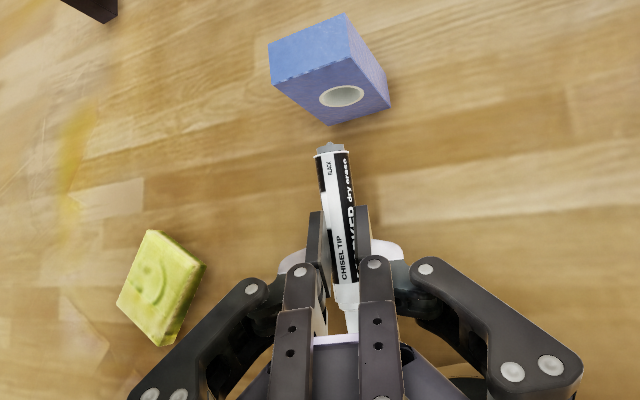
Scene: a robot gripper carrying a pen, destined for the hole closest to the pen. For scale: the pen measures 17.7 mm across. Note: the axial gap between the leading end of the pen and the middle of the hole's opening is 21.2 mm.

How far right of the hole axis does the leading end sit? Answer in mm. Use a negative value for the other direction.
-8.9
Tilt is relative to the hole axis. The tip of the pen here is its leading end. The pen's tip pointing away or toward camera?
toward
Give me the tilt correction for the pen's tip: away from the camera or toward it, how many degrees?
Away from the camera, 10°
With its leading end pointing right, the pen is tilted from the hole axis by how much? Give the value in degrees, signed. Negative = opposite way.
-1
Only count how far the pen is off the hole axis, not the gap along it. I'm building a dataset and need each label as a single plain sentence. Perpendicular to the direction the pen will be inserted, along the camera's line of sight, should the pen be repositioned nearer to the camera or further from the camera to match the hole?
It should be repositioned nearer to the camera.
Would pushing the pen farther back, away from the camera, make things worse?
Yes
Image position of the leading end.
[329, 141]
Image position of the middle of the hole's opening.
[341, 96]
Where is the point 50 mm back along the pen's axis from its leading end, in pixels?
[343, 241]
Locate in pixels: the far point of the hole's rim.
[342, 105]
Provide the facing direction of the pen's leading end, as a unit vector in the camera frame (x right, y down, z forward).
[-0.14, -0.99, 0.03]
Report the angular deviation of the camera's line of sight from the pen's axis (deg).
80 degrees
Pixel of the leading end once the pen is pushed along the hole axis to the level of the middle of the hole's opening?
[324, 102]
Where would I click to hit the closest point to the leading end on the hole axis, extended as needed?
[347, 136]
